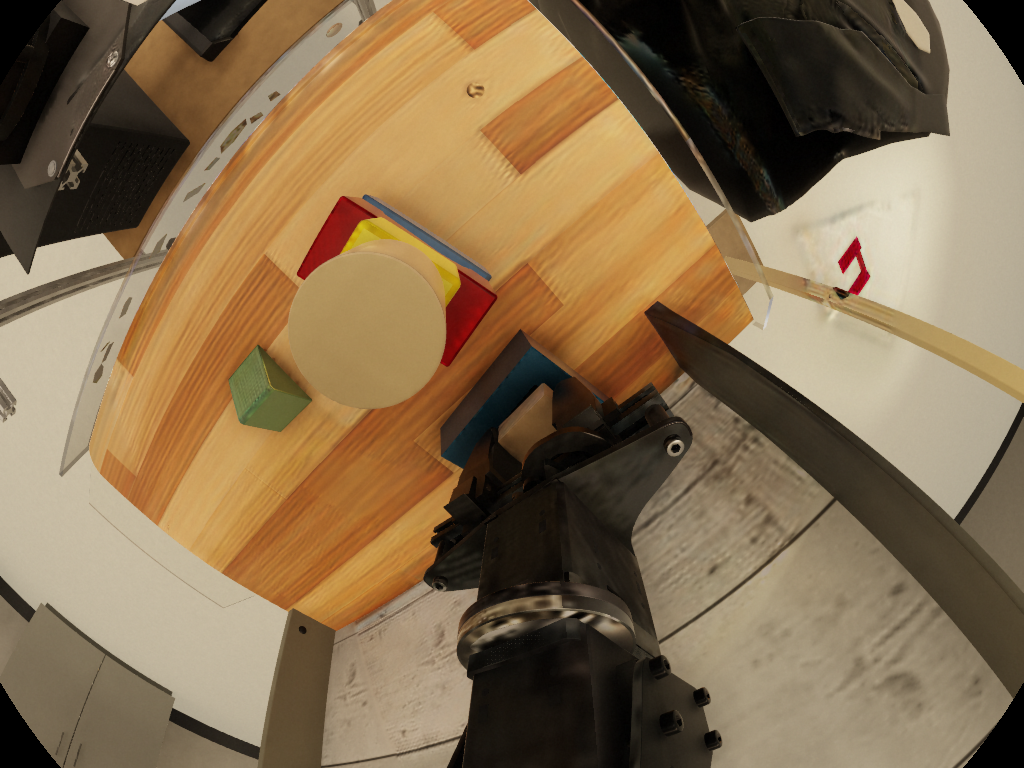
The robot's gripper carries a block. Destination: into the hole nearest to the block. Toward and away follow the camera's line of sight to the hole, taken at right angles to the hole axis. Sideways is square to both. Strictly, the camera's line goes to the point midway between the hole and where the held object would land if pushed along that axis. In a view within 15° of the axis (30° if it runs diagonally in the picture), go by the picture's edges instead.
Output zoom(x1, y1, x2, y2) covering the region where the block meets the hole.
zoom(430, 320, 620, 510)
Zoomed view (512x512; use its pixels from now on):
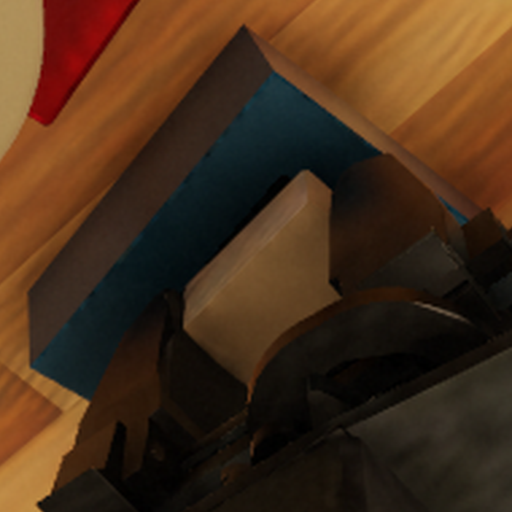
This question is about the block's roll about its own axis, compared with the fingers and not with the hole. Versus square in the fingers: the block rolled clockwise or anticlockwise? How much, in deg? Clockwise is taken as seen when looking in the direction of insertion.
Anticlockwise, 8 deg
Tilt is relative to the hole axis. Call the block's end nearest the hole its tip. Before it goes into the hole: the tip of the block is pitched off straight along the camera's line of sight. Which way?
Away from the lens
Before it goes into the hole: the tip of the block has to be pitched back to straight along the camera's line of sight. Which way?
Toward the lens
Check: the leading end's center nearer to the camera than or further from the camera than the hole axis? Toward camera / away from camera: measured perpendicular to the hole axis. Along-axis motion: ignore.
Nearer
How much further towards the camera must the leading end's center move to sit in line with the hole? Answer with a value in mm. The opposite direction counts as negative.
-3.4
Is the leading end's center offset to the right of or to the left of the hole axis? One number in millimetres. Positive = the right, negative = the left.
3.1
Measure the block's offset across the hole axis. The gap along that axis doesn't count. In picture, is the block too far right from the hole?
Yes
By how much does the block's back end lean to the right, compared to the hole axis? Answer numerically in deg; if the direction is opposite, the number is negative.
-10
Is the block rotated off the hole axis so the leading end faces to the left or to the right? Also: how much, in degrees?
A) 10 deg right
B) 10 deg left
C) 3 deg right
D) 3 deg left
A
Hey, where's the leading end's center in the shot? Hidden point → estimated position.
(308, 283)
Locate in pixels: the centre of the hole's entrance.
(291, 290)
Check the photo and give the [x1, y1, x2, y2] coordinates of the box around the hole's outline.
[162, 172, 415, 395]
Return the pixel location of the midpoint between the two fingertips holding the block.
(290, 275)
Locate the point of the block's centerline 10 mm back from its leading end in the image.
(310, 313)
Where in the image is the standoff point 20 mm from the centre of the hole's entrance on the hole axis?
(319, 353)
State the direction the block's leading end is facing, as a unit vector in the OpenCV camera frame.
[0.03, -0.38, 0.92]
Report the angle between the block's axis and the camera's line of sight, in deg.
28 deg
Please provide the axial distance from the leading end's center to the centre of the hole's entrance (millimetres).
5.5 mm
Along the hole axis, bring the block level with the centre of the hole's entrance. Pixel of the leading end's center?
(300, 267)
